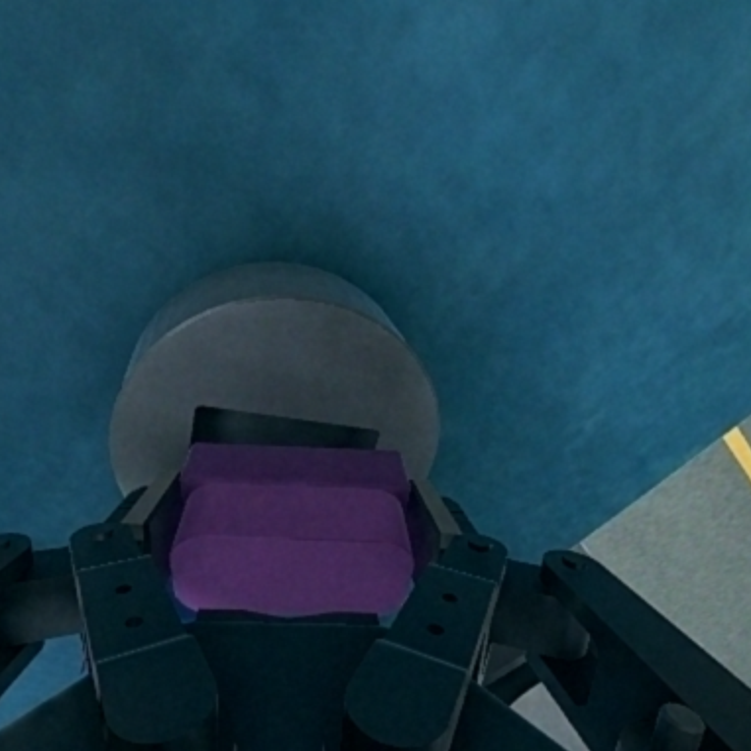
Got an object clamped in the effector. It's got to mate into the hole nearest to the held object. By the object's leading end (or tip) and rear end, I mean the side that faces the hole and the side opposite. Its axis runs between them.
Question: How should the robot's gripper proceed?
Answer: Tilt the object's rear end 8 degrees to the right, pivoting on its leading end. Roll it 11 degrees clockwise, as seen from its rear end. Move the object 2.6 mm to the left and 2.1 mm away from the viewer. Then push it straight in.
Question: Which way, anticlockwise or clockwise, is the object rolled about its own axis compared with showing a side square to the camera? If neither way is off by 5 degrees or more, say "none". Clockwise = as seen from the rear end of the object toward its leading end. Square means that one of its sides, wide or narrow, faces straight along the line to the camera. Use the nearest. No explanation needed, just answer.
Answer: none
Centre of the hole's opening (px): [283, 456]
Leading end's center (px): [296, 487]
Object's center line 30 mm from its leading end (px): [293, 555]
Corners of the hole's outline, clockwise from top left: [195, 404], [381, 430], [355, 500], [184, 483]
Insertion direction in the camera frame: [-0.16, -0.55, 0.82]
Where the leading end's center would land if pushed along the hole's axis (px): [289, 451]
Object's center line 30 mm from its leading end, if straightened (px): [309, 556]
